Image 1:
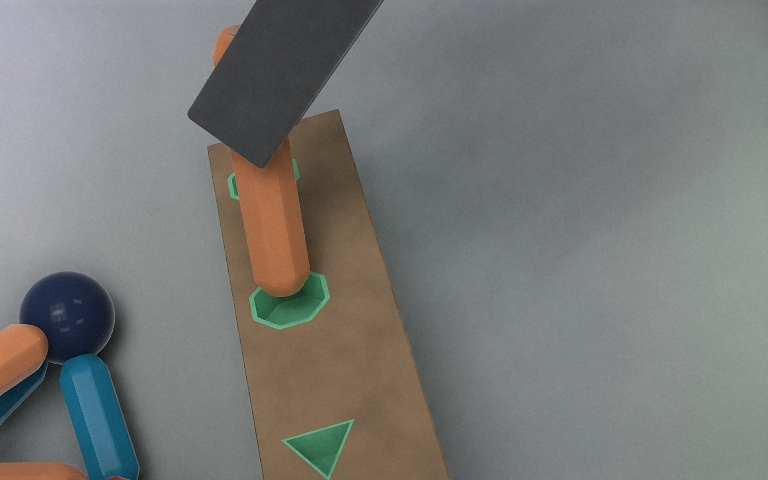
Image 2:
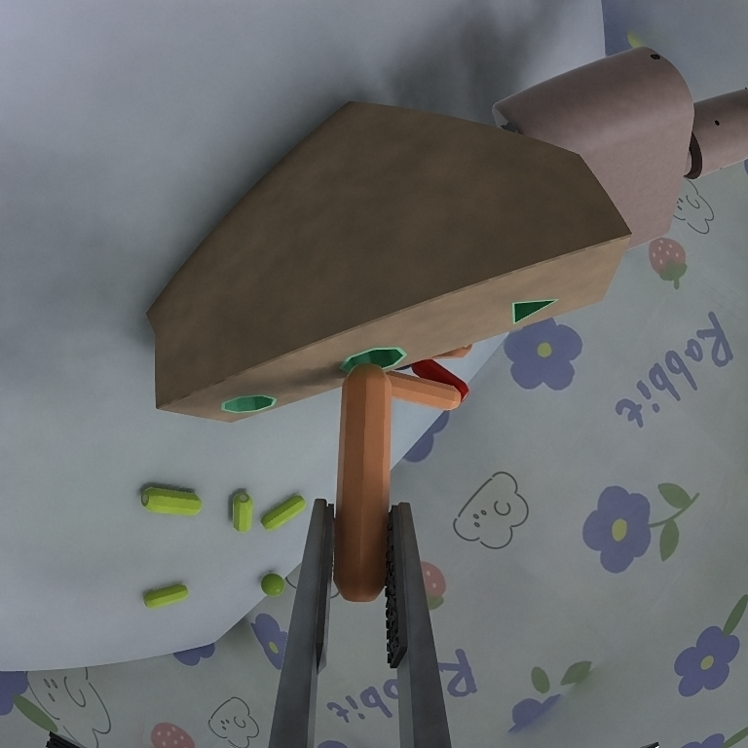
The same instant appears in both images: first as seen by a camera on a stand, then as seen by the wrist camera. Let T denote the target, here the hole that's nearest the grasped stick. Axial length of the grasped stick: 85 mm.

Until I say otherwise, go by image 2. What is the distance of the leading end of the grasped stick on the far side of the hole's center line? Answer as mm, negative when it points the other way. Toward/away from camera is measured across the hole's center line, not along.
2
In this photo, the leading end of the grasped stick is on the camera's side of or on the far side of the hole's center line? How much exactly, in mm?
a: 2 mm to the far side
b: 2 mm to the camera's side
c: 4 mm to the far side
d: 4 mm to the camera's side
a
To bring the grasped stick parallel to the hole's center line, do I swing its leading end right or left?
Left
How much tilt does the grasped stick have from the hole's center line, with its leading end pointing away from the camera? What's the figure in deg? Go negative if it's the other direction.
3.2
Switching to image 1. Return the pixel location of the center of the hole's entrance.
(289, 297)
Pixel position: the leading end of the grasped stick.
(284, 287)
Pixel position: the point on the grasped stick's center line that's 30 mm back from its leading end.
(269, 202)
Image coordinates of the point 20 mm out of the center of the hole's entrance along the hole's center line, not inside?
(272, 251)
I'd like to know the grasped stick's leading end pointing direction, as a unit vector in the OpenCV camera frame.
[0.11, 0.86, 0.50]
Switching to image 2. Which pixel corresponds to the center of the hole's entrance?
(373, 361)
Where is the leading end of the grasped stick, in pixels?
(367, 368)
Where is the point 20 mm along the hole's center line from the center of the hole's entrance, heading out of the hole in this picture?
(385, 412)
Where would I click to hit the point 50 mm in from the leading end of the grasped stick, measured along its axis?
(362, 503)
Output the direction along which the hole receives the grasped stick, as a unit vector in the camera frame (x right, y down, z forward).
[-0.21, -0.93, 0.30]
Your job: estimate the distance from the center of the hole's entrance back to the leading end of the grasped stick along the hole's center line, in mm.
2 mm
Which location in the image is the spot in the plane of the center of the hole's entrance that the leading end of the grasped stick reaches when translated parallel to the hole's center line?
(366, 364)
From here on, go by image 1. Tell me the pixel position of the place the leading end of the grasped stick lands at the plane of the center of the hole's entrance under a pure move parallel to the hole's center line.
(285, 291)
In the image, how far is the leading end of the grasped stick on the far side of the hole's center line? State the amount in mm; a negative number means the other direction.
3
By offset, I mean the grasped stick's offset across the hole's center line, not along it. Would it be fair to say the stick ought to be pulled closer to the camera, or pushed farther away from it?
pulled
